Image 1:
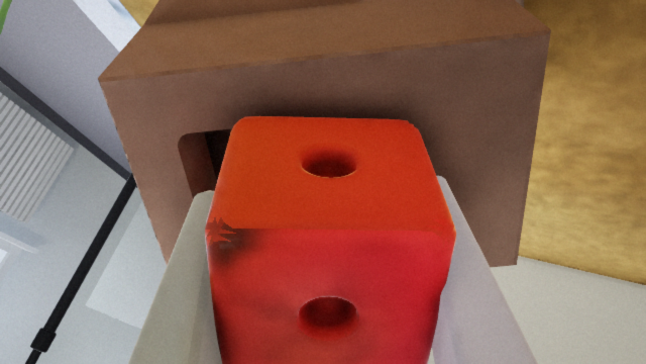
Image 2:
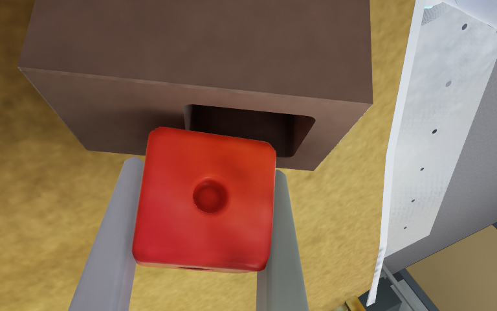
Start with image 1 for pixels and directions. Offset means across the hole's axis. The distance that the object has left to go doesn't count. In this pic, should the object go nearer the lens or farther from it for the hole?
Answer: Farther
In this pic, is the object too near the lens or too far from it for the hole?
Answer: Too near
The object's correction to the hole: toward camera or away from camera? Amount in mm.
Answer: Away from camera, 5.7 mm.
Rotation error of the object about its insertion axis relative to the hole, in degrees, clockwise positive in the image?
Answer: +8
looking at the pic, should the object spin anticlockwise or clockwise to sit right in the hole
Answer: anticlockwise
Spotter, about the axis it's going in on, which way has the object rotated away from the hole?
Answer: Clockwise
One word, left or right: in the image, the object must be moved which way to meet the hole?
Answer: left
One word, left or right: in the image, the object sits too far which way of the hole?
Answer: right
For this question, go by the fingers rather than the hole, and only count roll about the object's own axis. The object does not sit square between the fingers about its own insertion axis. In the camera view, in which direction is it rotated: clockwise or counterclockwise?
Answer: Clockwise
